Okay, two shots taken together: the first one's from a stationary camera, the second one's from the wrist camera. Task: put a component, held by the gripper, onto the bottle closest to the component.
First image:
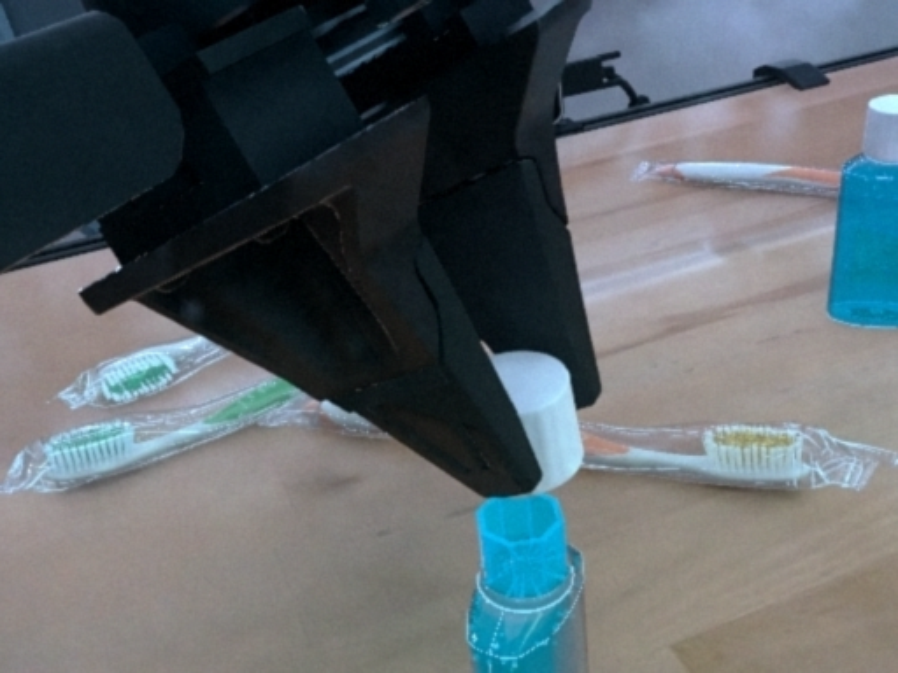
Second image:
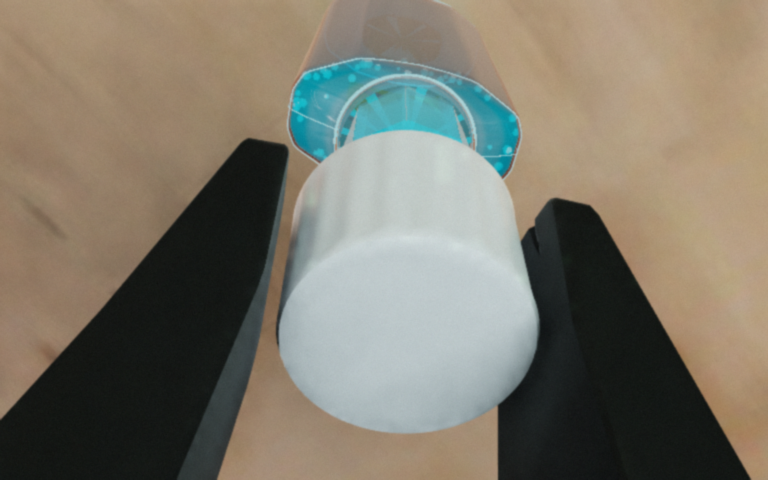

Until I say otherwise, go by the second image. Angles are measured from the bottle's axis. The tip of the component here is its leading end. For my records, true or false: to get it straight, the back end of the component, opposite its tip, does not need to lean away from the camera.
True
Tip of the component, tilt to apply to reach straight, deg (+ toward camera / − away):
-5°
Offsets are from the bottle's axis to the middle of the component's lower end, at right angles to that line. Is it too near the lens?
Yes
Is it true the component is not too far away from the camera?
Yes
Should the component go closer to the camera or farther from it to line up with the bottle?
Farther
